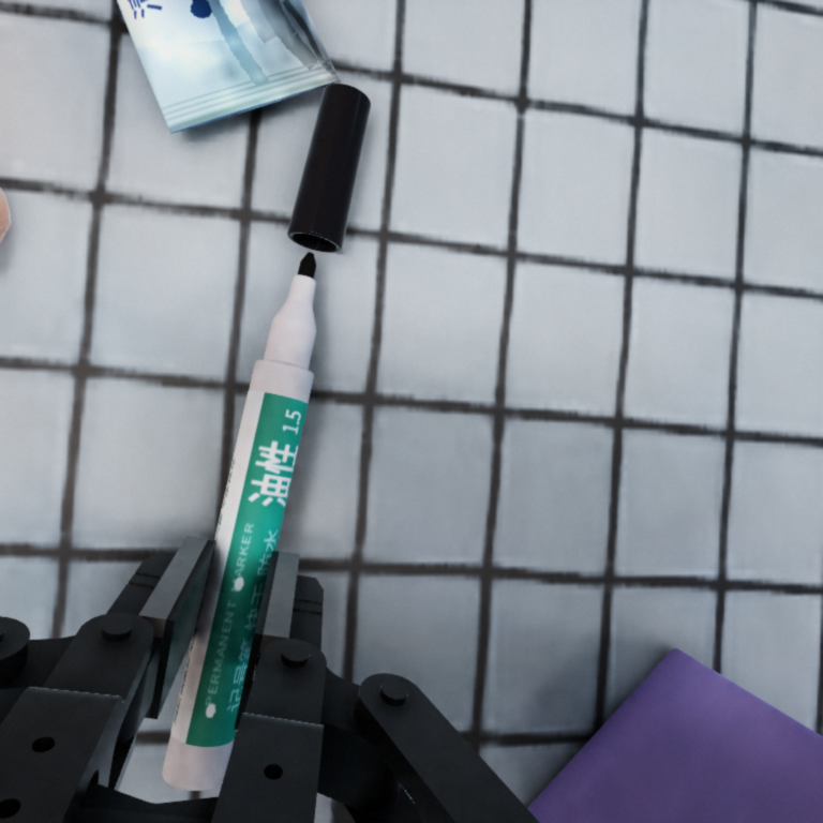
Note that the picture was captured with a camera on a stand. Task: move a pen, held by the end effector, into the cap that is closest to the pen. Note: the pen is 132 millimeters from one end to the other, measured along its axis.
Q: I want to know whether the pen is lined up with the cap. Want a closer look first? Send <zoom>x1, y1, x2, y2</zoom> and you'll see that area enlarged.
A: <zoom>230, 200, 390, 360</zoom>
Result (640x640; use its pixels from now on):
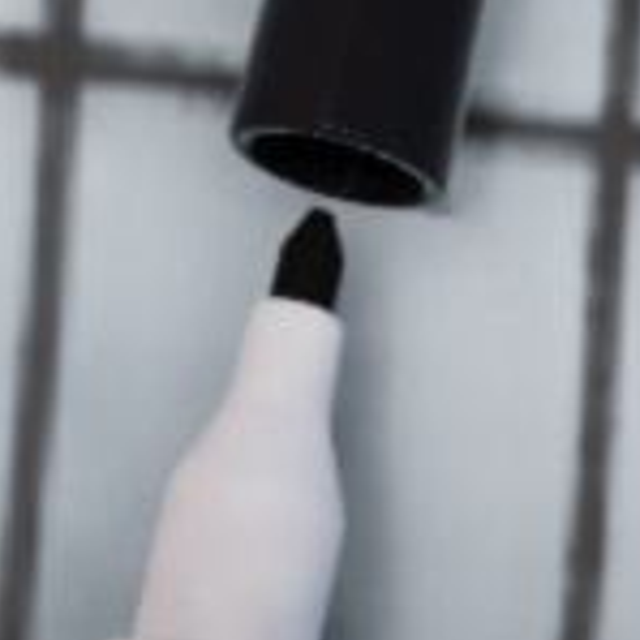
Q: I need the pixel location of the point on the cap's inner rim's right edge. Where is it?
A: (424, 194)
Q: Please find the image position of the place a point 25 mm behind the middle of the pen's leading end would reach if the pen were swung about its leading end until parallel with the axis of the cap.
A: (238, 579)
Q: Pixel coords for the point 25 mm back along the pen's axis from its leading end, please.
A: (241, 575)
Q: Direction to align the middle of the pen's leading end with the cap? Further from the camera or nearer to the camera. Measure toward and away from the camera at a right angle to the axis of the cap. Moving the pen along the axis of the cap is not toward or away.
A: further
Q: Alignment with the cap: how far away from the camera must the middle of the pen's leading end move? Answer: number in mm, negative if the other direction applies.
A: 2.7
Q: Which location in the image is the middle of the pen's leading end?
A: (322, 212)
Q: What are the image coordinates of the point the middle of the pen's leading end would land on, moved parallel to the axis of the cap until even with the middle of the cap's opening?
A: (334, 157)
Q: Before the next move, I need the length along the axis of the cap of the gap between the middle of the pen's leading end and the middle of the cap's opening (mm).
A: 3.8 mm
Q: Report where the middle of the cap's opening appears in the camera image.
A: (337, 170)
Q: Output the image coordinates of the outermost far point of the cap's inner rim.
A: (331, 194)
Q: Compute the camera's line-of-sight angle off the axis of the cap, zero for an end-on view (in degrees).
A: 74°
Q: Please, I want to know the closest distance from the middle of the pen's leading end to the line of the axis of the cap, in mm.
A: 2.8 mm
